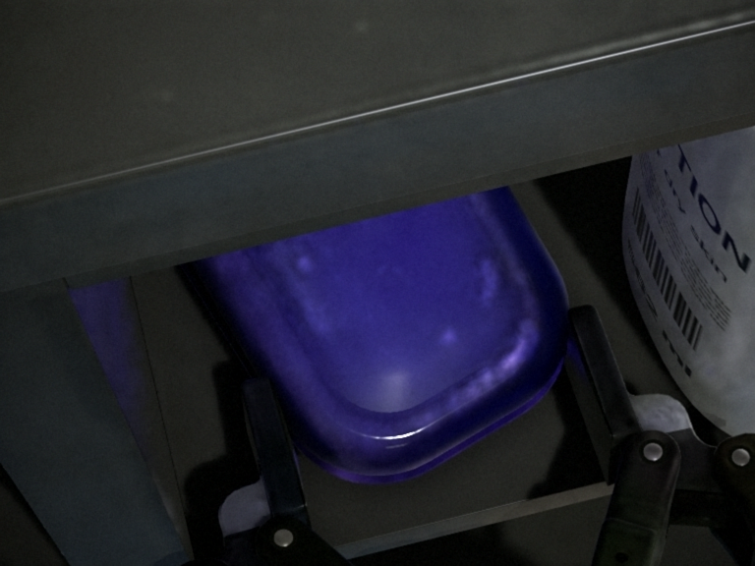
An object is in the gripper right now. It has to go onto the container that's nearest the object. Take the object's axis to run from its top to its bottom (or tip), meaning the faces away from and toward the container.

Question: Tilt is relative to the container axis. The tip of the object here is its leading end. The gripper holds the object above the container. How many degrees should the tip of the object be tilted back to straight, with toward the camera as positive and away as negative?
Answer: +14.2°
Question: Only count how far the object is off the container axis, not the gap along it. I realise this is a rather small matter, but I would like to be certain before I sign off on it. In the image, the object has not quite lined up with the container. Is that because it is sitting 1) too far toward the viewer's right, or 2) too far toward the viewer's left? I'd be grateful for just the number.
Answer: 1
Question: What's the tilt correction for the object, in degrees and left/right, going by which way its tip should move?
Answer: 6.0° right
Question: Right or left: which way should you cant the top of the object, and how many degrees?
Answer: Left, 6.0 degrees
